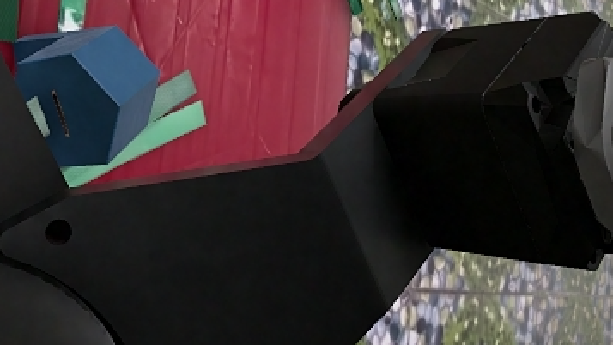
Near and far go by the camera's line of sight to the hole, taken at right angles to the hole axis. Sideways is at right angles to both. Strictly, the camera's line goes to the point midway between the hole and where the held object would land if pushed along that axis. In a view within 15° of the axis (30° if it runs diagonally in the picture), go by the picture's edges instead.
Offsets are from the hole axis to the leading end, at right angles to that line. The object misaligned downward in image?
No
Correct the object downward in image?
Yes
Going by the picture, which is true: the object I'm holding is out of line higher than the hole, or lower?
higher
